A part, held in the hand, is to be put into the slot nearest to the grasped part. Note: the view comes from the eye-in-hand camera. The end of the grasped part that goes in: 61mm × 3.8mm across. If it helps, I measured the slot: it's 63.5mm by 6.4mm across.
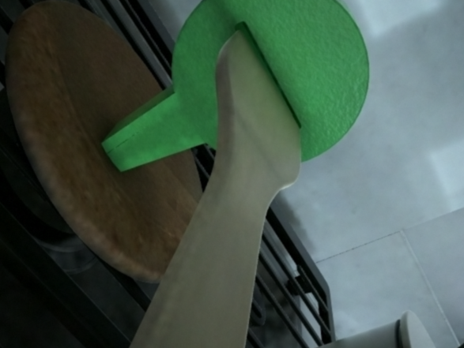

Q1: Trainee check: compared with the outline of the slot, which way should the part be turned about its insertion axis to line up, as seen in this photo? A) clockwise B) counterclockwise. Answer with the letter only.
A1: A

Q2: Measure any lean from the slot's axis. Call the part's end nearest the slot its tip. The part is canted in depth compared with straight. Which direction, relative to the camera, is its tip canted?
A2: Away from the camera
